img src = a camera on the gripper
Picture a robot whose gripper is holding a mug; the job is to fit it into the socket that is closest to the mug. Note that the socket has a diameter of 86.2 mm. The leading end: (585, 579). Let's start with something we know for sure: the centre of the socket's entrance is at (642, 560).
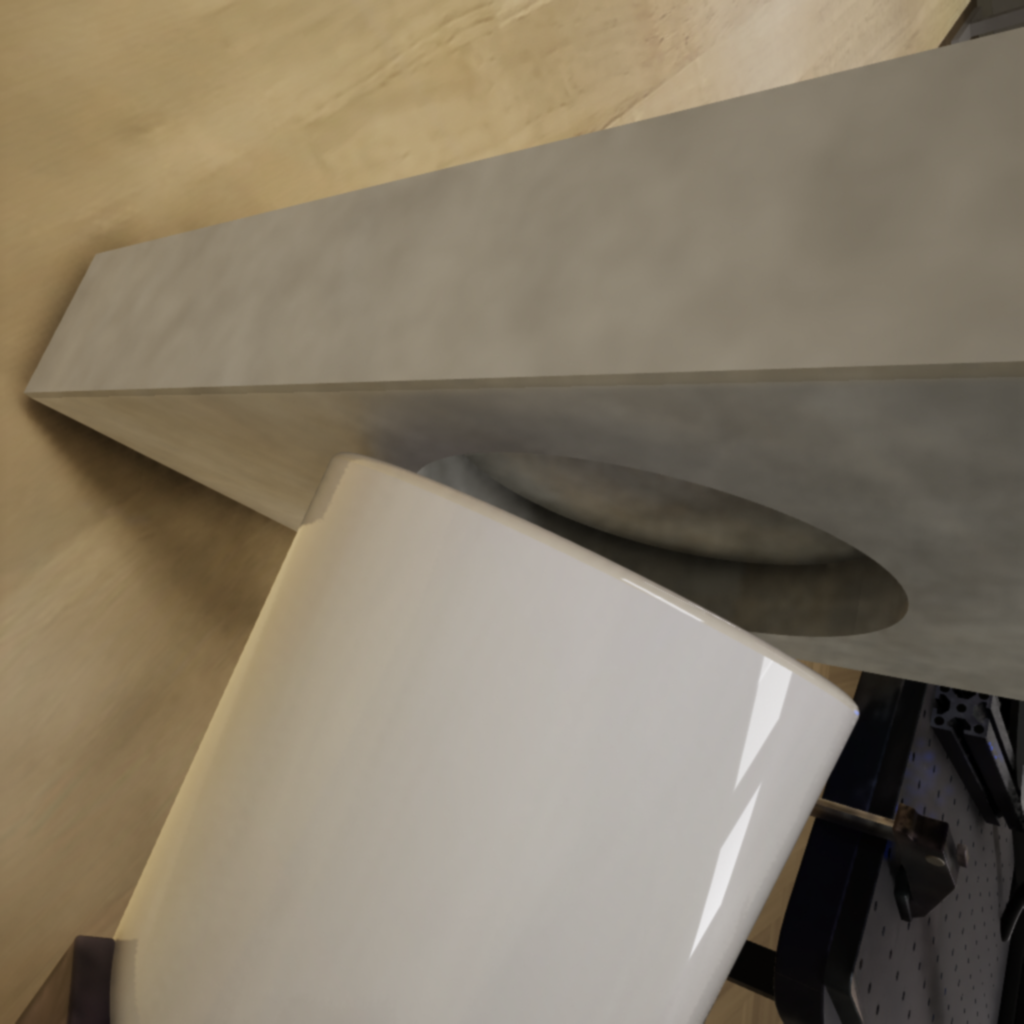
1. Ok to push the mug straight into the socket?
Not yet. Swing the mug's tail end 10° right and 8° towards the camera, pivoting on its leading end. Move the mug 0.8 cm right and 1.8 cm away from the camera. Then slide it straight in.

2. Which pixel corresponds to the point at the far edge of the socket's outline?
(624, 605)

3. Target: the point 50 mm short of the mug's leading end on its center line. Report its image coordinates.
(437, 884)

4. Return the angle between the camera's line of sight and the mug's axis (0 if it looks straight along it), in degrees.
86°

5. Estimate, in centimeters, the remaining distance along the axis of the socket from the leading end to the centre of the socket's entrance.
1.0 cm

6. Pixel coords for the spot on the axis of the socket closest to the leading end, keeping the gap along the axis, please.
(628, 614)

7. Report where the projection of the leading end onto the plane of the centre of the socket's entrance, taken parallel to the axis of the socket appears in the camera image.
(602, 519)
